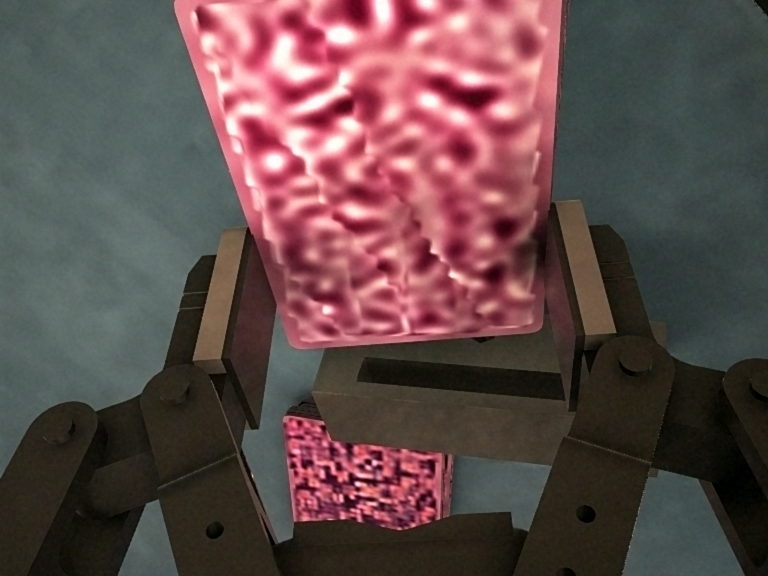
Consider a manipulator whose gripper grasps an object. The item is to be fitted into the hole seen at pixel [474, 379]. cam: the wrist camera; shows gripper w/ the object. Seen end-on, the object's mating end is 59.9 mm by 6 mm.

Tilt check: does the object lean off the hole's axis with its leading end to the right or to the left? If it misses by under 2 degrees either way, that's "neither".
Left
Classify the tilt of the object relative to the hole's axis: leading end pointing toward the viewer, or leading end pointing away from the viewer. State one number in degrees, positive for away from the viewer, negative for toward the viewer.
-0.3
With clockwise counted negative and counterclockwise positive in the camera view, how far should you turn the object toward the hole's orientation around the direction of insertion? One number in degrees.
-12.2°
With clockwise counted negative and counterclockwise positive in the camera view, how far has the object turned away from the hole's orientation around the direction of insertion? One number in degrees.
+12.2°
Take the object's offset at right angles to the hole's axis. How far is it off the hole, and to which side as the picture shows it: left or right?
13 mm to the left
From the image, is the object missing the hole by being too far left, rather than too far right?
Yes
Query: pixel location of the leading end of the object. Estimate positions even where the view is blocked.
(414, 332)
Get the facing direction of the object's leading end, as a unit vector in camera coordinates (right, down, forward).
[0.10, 0.66, 0.74]
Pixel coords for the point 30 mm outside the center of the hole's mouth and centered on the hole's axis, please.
(464, 305)
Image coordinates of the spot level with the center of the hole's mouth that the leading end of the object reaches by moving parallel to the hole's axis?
(425, 384)
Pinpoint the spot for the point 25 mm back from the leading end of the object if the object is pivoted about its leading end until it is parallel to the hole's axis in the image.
(399, 261)
